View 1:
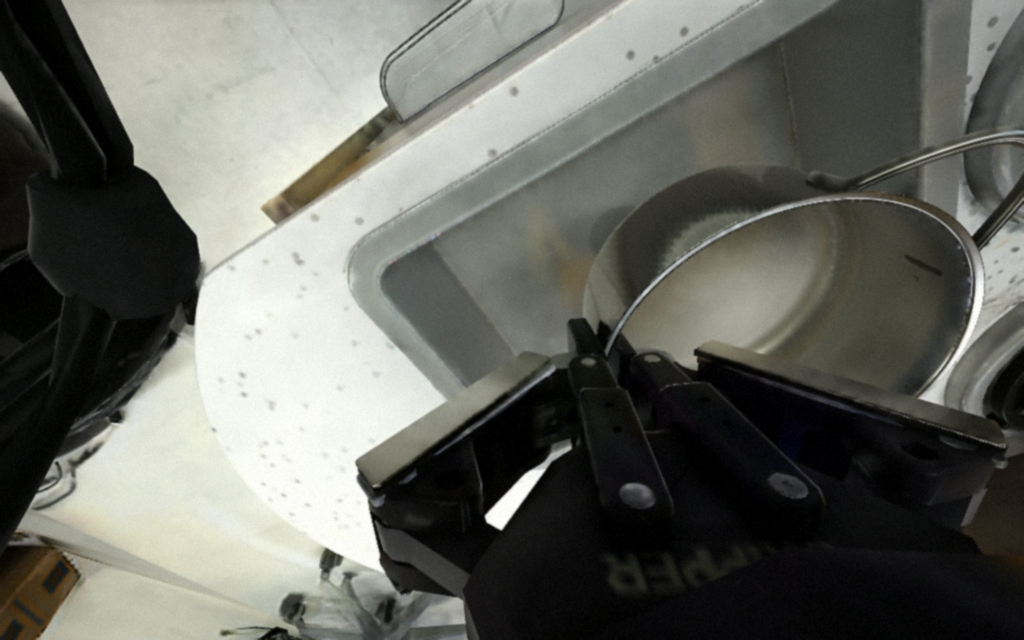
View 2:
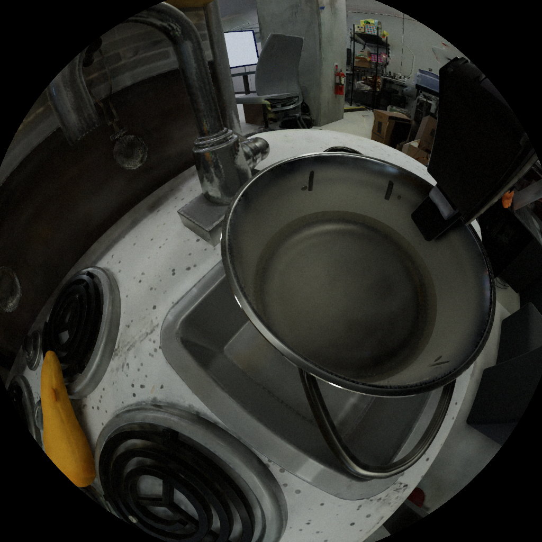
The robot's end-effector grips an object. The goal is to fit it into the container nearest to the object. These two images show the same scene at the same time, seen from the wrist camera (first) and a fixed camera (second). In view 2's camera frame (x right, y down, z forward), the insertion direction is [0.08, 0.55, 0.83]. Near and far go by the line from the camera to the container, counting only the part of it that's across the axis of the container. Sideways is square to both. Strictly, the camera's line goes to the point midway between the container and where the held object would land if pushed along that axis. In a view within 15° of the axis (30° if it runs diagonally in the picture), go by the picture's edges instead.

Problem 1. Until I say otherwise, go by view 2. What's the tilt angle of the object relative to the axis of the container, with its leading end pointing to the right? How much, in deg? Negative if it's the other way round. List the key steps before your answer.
Leading end at (348, 290)
50 mm back along its center line: (375, 237)
If it were straight, that would be at (373, 237)
The difference has a component of 1.4 px to the right
At about 2.2 px/mm, that's 1.4 / 2.2 = 0.6 mm
Its tail end leans asin(0.6 / 50) = 1° that way, so its leading end points to the left
=> -1

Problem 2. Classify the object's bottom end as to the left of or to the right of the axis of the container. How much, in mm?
Left, 5.9 mm

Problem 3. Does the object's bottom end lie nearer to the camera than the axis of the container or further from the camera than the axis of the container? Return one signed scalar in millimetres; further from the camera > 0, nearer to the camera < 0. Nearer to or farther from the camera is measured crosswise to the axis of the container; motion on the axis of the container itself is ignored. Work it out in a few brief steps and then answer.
View 2: leading end at (348, 290), container at (366, 275)
View 1: leading end at (703, 286), container at (661, 294)
Let g be the gap along the axis, d the offset away from view 2's camera, and s the offset to the right in view 2
s ≈ -5.9 mm
In view 2 it looks -13.7 mm out along the axis: 0.61 g + 0.79 d + 0.03 s = -13.7
In view 1 it looks 17.5 mm across the axis (right is positive): -0.99 d + 0.12 s = 17.5
Solving: g = 1.7 mm, d = -18.4 mm
=> -18.4
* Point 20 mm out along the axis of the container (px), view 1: (676, 317)
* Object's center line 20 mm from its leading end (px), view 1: (722, 309)
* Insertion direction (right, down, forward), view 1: [-0.06, -0.57, 0.82]
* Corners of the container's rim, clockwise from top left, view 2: (170, 331), (337, 173), (462, 238), (370, 486)
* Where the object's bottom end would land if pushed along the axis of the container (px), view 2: (348, 291)
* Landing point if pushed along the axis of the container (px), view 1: (701, 285)
